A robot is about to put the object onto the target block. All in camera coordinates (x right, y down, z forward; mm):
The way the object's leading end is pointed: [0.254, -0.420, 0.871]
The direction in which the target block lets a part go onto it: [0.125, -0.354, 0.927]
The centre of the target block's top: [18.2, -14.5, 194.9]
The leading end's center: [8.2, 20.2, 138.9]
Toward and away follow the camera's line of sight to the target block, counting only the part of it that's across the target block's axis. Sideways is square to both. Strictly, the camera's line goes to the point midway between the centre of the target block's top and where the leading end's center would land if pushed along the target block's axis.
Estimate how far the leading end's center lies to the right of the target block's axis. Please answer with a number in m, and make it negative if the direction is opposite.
-0.0005

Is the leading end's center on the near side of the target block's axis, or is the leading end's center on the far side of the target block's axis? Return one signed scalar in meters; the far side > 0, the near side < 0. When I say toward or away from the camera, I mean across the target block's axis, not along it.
0.0125

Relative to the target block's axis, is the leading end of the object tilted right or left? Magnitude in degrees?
7° right

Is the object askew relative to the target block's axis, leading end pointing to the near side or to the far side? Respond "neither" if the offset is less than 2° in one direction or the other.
Near side
